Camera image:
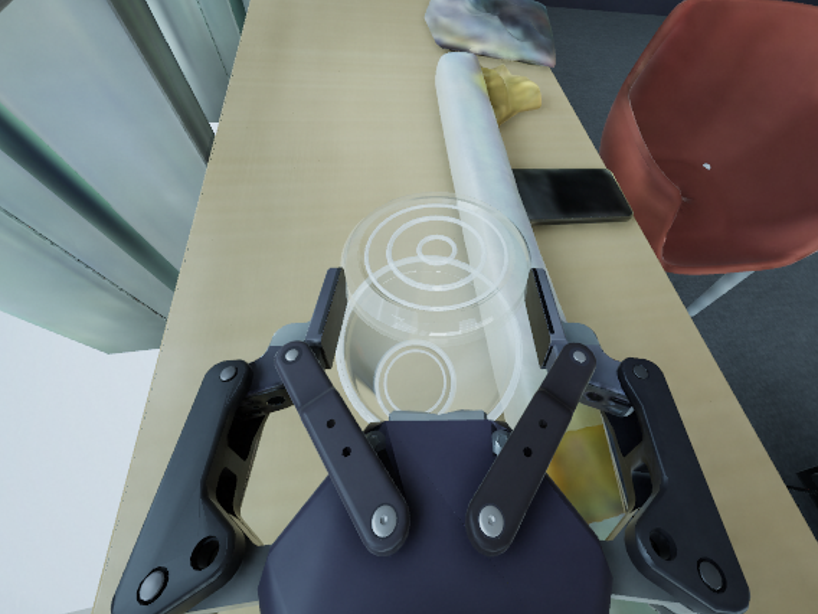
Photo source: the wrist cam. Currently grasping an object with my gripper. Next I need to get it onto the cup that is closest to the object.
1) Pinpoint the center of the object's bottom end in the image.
(436, 260)
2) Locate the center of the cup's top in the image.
(432, 336)
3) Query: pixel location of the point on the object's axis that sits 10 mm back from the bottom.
(437, 246)
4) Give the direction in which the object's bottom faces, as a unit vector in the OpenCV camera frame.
[-0.02, 0.73, 0.68]
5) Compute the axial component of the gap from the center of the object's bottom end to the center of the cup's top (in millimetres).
15 mm
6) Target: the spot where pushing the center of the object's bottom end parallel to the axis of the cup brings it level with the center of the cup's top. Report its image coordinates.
(433, 272)
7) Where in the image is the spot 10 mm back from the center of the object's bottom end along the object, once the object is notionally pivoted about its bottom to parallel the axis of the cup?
(439, 250)
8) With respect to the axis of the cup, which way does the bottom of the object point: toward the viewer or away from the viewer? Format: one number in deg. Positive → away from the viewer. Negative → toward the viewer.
-11
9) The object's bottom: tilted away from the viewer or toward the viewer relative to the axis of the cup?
Toward
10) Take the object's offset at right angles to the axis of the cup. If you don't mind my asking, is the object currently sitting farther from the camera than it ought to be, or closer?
farther
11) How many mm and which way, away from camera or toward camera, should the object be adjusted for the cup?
34 mm toward the camera.
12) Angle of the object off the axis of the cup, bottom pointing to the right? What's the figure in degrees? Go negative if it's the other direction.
+10
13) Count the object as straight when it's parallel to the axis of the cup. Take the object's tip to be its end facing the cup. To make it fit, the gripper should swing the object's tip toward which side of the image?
Left
